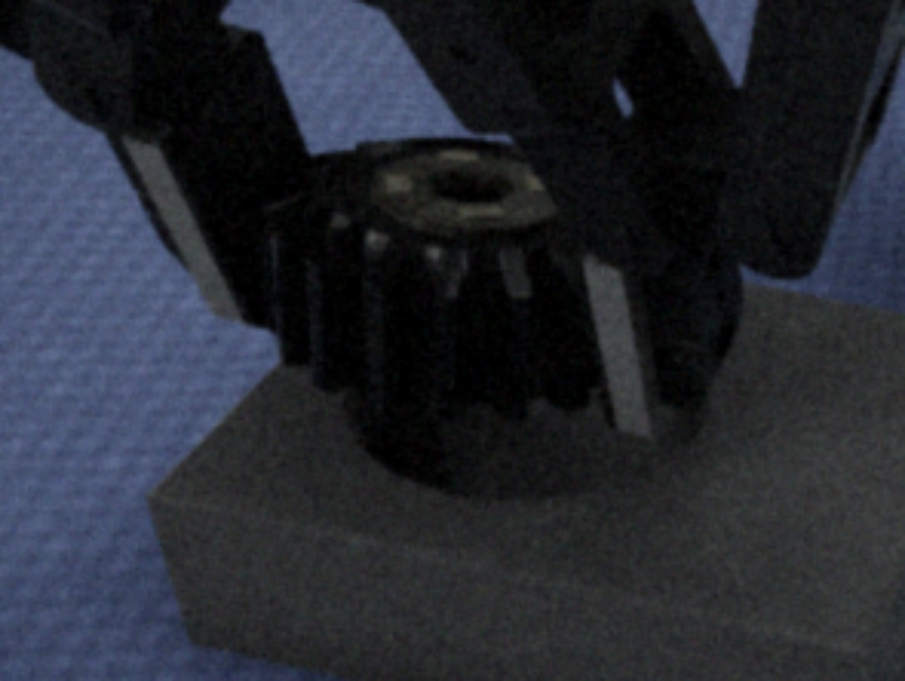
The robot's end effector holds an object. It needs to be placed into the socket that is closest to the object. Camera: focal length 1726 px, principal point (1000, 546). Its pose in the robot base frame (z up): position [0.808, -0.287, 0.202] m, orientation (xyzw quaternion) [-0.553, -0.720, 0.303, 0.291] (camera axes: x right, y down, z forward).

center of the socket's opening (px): (534, 386)
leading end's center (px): (468, 334)
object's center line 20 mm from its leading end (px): (469, 203)
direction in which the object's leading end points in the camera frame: [-0.18, 0.83, 0.54]
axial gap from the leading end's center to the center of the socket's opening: 10 mm
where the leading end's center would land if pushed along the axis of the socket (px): (476, 394)
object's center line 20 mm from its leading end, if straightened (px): (450, 209)
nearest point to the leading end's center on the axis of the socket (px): (528, 326)
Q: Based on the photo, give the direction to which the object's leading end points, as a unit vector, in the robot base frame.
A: [0.15, -0.06, -0.99]
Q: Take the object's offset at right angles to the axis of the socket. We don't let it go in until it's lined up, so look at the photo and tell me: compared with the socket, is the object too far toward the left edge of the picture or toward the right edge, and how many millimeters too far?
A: Toward the left edge, 8 mm
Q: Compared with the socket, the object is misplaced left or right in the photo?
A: Left
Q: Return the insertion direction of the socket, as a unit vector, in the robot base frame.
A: [0.00, 0.00, -1.00]
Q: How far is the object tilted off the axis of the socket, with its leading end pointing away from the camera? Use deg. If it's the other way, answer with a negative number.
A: -6
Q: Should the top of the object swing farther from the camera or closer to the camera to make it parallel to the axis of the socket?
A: closer
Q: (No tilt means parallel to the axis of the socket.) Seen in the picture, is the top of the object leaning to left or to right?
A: right
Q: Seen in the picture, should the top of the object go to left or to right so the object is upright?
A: left
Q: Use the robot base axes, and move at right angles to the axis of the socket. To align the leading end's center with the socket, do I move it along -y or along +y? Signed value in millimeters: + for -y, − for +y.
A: -7
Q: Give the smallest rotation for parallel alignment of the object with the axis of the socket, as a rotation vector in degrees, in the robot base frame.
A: [4, 8, 0]
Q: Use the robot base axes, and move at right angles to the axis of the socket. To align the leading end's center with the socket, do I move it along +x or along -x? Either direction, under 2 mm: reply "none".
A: -x
